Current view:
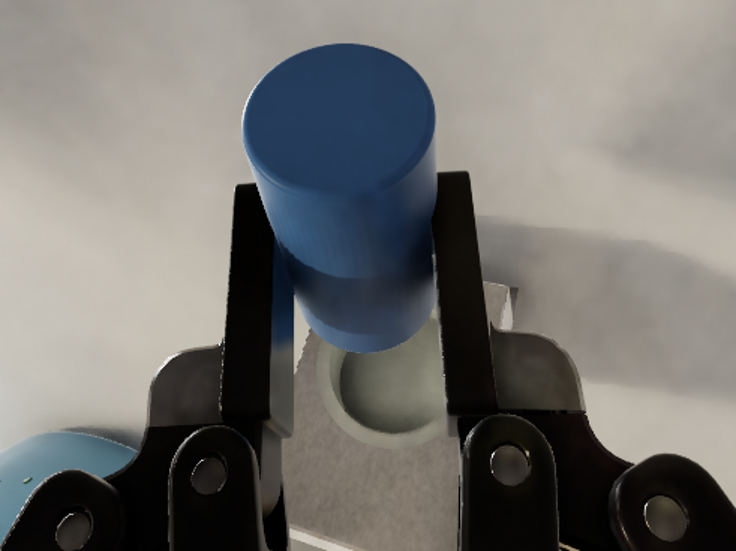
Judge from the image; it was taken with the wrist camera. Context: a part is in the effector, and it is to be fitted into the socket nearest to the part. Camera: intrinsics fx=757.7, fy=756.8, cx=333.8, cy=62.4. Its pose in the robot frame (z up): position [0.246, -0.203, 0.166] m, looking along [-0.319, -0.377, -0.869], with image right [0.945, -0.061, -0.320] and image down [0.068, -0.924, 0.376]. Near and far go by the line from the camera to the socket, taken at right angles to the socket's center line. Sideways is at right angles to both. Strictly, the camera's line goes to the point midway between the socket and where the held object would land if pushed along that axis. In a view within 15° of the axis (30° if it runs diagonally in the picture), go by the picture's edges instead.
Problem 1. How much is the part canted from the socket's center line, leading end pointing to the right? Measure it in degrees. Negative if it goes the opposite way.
-6
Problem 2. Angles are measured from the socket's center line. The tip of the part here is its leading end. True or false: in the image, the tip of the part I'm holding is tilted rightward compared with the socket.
False
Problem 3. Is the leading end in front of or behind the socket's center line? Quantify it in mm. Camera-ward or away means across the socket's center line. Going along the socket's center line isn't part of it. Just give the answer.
7.1 mm behind
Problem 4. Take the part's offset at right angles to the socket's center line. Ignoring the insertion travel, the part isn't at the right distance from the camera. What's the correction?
Bring it closer to the camera.
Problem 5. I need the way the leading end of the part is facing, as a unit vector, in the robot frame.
[-0.09, -0.89, -0.44]
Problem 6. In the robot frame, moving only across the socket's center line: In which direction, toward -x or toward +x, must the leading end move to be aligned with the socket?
+x
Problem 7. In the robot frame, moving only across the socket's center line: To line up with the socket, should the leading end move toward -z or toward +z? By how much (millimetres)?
5.9 mm +z
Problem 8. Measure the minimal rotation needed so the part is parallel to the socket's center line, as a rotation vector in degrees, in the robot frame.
[2, -3, 6]
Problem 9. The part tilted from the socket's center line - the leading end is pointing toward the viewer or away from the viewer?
Away
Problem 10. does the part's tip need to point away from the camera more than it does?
no
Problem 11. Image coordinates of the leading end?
(366, 283)
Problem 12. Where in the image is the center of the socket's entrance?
(394, 362)
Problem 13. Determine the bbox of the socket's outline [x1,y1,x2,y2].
[329, 298, 461, 433]
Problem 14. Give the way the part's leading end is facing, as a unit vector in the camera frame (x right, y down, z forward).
[0.11, 0.65, 0.75]
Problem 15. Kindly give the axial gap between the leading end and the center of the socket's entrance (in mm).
24.7
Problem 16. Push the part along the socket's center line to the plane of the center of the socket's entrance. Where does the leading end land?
(387, 330)
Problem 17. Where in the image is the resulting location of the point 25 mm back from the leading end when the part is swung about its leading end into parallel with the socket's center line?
(340, 224)
